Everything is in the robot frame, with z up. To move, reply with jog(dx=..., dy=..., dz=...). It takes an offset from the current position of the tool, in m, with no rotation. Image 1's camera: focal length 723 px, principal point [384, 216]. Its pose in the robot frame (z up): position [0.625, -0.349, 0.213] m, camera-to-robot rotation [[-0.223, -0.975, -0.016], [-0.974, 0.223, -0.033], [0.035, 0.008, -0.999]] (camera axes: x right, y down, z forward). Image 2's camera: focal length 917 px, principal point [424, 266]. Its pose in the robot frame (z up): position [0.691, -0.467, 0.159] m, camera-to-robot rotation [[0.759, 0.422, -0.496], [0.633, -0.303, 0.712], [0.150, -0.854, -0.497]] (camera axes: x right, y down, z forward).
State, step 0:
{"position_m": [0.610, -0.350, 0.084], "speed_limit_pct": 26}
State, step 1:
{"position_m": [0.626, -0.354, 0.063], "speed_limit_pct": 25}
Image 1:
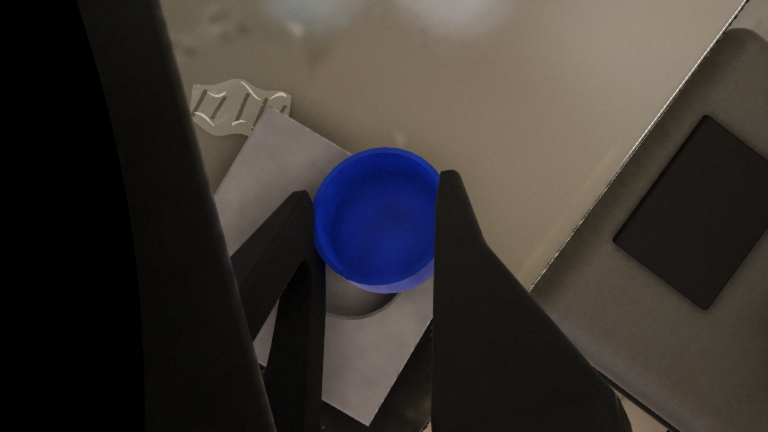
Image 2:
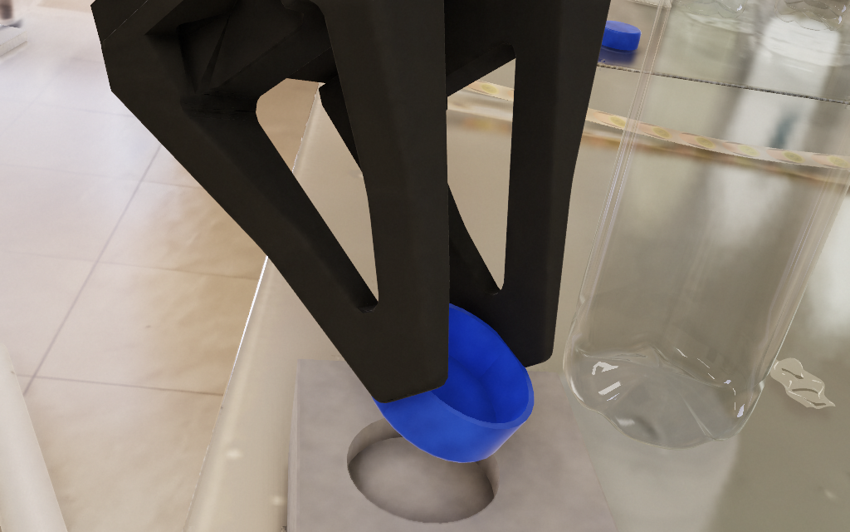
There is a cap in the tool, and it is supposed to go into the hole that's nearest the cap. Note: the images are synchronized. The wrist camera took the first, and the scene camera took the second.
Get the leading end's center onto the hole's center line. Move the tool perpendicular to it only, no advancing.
jog(dx=-0.006, dy=0.011, dz=0.000)
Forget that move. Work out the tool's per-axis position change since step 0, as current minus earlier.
[0.016, -0.004, -0.021]
